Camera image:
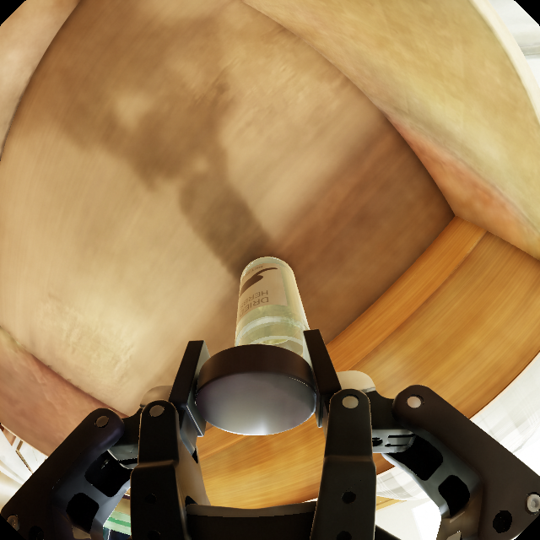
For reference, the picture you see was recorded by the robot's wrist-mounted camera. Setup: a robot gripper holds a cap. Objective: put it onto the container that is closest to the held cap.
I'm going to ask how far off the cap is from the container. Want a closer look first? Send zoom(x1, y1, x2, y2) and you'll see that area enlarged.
zoom(120, 250, 360, 490)
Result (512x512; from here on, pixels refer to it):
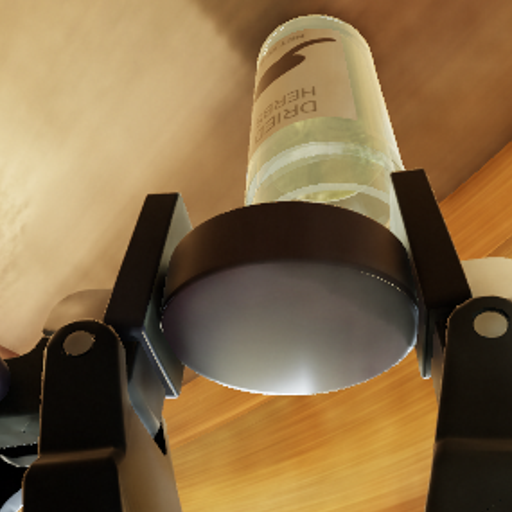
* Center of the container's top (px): (332,243)
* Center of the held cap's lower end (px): (290,286)
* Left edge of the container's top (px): (249,247)
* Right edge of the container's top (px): (413,235)
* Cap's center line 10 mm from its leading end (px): (291,331)
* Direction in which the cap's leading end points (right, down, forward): [-0.06, -0.45, 0.89]
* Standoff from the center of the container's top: 24.7 mm
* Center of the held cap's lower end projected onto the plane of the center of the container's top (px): (287,195)
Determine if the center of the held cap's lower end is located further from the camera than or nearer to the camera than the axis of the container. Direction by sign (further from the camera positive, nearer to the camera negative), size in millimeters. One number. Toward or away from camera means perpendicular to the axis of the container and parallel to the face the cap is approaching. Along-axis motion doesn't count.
-16.7
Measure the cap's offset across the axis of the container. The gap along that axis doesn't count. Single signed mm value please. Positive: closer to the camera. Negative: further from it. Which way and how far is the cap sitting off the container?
16.7
